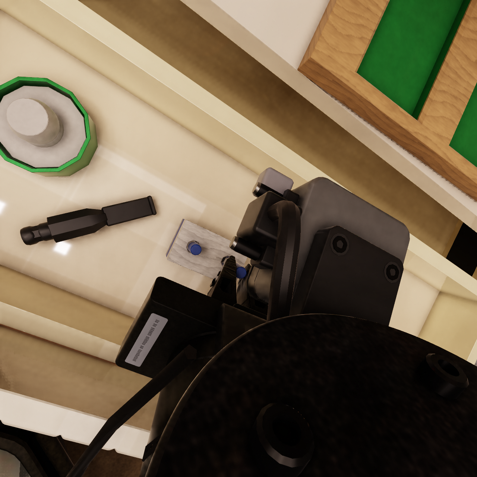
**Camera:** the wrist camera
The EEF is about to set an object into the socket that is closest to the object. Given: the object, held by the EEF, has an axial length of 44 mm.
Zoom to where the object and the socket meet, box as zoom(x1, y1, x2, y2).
zoom(200, 200, 300, 300)
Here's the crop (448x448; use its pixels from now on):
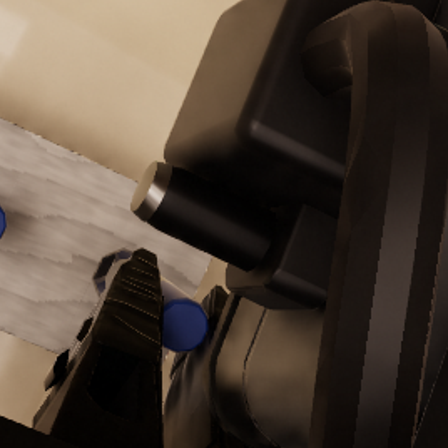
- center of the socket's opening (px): [122, 278]
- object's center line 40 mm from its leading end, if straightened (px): [190, 325]
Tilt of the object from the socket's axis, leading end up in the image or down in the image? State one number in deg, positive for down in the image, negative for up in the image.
1
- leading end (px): [128, 281]
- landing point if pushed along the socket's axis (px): [124, 278]
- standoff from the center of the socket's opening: 2.9 mm
